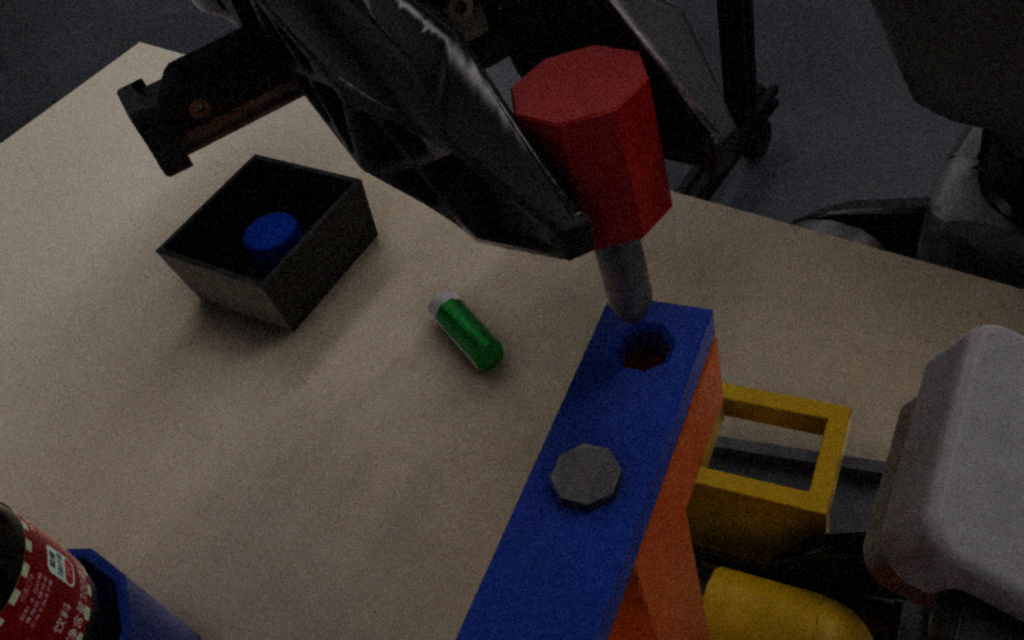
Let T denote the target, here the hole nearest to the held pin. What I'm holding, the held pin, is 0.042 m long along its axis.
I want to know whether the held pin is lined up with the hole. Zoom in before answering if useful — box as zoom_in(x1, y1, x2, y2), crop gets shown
zoom_in(510, 170, 780, 440)
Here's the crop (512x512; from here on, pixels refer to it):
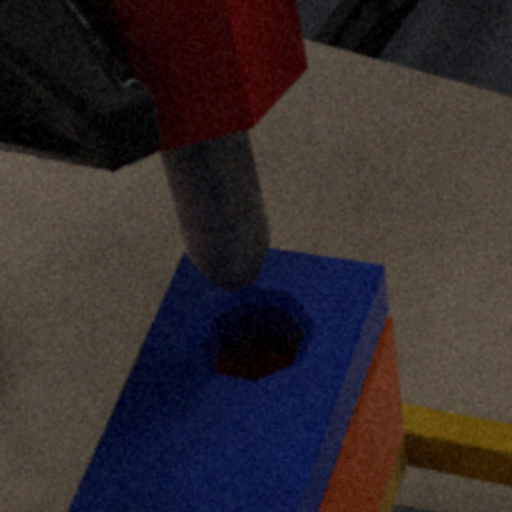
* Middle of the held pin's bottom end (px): (236, 275)
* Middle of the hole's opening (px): (250, 333)
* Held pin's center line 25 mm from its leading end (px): (177, 36)
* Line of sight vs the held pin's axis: 45.7 deg
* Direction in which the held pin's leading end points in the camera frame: [0.26, 0.69, 0.67]
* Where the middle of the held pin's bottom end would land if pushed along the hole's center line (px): (248, 333)
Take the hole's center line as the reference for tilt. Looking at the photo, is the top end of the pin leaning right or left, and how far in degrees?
Left, 1.6°
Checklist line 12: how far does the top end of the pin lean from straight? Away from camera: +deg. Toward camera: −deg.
3.9°
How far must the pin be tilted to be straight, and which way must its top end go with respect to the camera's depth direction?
3.9 degrees, top end toward the camera
